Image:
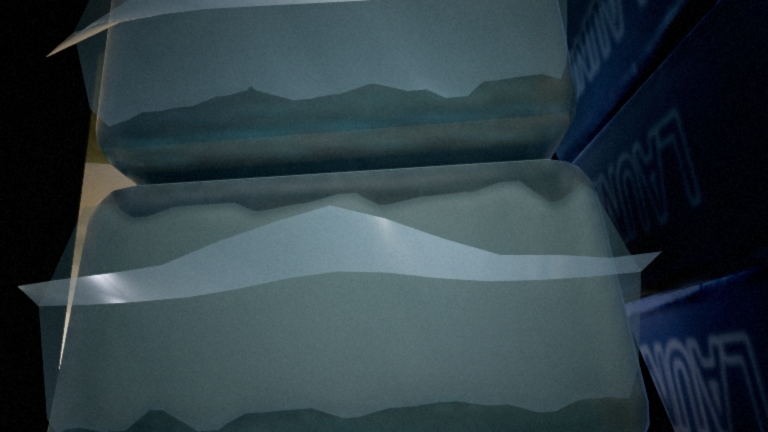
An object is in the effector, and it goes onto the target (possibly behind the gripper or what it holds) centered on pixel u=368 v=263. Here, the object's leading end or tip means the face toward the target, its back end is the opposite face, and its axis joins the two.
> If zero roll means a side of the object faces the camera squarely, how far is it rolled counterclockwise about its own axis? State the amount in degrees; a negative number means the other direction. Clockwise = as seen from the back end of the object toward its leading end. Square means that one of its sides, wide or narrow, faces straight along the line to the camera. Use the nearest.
3

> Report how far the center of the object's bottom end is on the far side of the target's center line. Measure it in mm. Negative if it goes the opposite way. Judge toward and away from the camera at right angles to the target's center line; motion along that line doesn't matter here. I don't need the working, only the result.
0.7

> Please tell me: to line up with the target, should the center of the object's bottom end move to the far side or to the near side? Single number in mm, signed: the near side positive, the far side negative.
0.7

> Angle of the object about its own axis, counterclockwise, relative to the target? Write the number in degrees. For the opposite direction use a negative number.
-1

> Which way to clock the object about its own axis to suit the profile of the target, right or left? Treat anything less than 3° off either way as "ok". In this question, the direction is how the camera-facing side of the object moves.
ok

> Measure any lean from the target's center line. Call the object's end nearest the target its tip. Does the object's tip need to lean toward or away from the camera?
It needs to lean toward the camera.

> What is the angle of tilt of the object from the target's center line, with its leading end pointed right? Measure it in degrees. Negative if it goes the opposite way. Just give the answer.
1

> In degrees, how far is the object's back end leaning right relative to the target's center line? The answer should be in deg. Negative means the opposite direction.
-1
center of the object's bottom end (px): (368, 297)
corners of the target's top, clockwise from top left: (95, 164), (577, 125), (472, 301), (289, 314)
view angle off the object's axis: 73°
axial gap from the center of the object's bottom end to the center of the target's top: 6.1 mm
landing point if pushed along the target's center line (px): (366, 264)
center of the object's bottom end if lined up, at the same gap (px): (370, 296)
